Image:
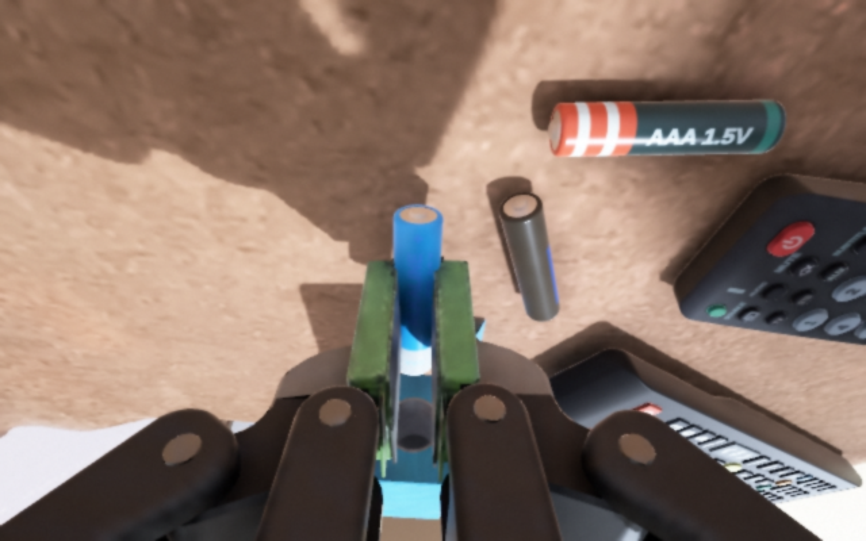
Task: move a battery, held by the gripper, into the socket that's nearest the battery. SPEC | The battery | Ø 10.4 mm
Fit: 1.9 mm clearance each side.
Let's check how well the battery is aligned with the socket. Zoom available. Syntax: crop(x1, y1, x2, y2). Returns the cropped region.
crop(270, 200, 560, 490)
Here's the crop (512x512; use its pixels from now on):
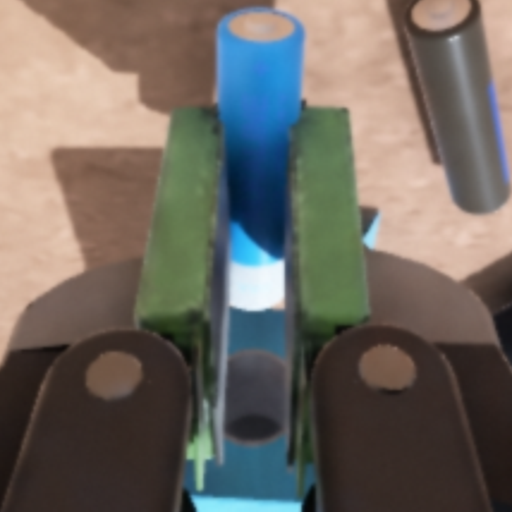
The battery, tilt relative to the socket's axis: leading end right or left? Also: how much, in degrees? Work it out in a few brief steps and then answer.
Leading end at [253, 285]
30 mm back along its center line: [258, 119]
If it were straight, that would be at [252, 159]
The difference has a component of 7.1 px right
At about 8.13 px/mm, that's 7.1 / 8.13 = 0.9 mm
Its tail end leans asin(0.9 / 30) = 2° that way, so its leading end points left
=> Left, 2°
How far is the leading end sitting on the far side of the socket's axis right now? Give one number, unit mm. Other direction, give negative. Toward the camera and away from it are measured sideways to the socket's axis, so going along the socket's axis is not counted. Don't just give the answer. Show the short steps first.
Leading end at [253, 285], socket at [252, 395]
Gap along the axis ≈ 18.7 mm
Pushed straight in, it lands at [254, 342]
Its miss has a component of 53.3 px to the far side
Scale that way ≈ 5.88 px/mm
Offset = 53.3 / 5.88 = 9.1 mm
=> 9.1
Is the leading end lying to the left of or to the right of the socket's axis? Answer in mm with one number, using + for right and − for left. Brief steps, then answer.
Leading end at [253, 285], socket at [252, 395]
Gap along the axis ≈ 18.7 mm
Pushed straight in, it lands at [254, 342]
Its miss has a component of 2.2 px right
Scale that way ≈ 6.15 px/mm
Offset = 2.2 / 6.15 = 0.4 mm
=> 0.4
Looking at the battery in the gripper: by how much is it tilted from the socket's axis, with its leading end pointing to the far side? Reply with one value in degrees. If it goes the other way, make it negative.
-14
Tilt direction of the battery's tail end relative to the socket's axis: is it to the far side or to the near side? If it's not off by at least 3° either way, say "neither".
Far side
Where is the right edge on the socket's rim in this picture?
[296, 394]
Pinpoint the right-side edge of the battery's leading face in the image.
[288, 285]
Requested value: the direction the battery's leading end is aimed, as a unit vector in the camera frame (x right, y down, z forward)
[-0.05, 0.82, 0.57]
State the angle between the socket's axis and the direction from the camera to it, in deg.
22°
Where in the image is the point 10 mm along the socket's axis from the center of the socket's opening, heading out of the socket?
[251, 369]
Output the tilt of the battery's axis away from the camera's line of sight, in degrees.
44°
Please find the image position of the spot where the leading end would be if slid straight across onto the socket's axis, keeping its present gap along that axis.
[251, 342]
